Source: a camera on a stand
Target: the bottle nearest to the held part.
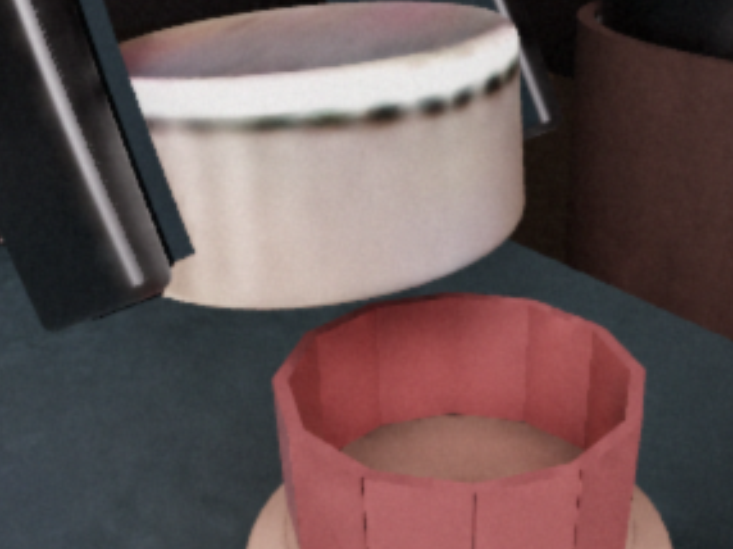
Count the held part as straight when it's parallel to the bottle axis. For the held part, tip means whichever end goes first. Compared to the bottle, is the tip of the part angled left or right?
Right.
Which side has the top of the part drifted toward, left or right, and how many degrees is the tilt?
Left, 4°
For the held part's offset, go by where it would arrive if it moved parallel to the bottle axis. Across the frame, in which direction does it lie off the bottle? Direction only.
left
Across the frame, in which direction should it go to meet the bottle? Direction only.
right
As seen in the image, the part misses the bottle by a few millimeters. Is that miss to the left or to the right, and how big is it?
To the left, 13 mm
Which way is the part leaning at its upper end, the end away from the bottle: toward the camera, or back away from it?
Back away from it
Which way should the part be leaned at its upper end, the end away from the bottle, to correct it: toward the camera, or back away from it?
Toward the camera
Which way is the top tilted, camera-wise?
Away from the camera.
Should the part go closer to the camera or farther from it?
Closer
